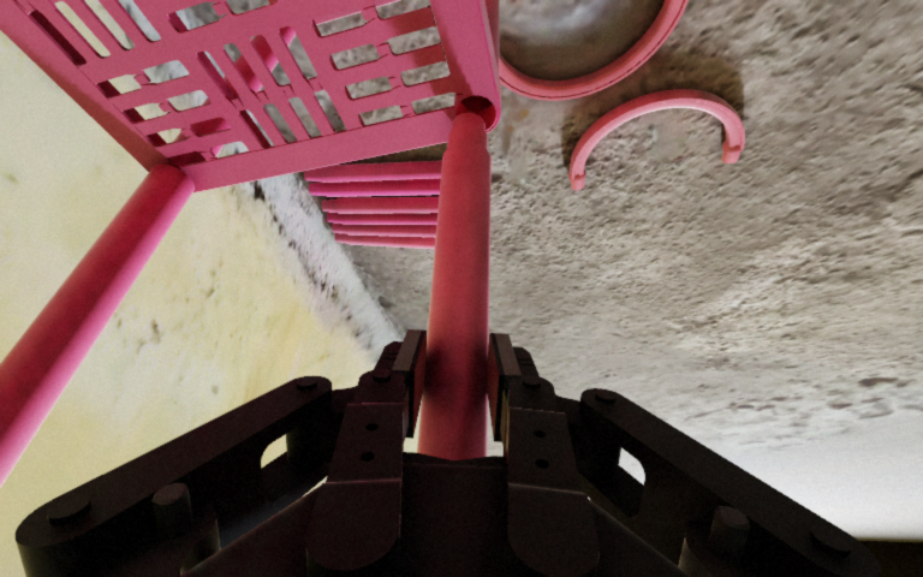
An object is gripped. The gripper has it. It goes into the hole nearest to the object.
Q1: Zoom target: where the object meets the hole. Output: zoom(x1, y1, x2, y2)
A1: zoom(360, 30, 540, 210)
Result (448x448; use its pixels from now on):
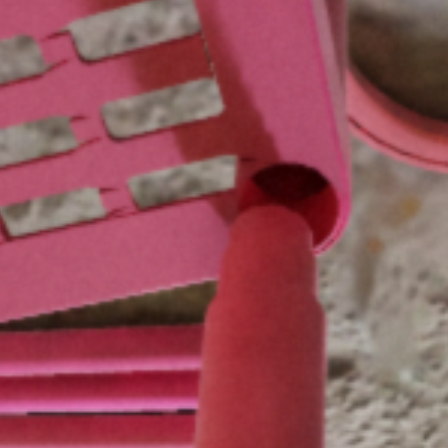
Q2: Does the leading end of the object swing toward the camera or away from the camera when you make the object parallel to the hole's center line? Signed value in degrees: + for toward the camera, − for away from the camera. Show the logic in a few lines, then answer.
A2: If it were straight, the object would be seen about 32° from end-on
It's seen about 41° from end-on
Its tail end leans 41 - 32 = 9° away from the camera, so its leading end points toward the camera
Final answer: -9
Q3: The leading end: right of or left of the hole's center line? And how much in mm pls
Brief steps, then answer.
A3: Leading end at (270, 239), hole at (288, 209)
Gap along the axis ≈ 3.8 mm
Pushed straight in, it lands at (271, 229)
Its miss has a component of 16.3 px left
Scale that way ≈ 4.67 px/mm
Offset = 16.3 / 4.67 = 3.5 mm
Final answer: Left, 3.5 mm
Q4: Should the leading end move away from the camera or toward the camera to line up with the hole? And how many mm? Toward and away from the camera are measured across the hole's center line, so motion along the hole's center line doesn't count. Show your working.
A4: Leading end at (270, 239), hole at (288, 209)
Gap along the axis ≈ 3.8 mm
Pushed straight in, it lands at (271, 229)
Its miss has a component of 21.0 px away from the camera
Scale that way ≈ 4.27 px/mm
Offset = 21.0 / 4.27 = 4.9 mm
Final answer: Toward, 4.9 mm
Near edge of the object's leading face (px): (272, 204)
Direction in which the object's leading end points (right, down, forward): [0.04, -0.88, 0.47]
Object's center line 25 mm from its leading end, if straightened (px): (264, 311)
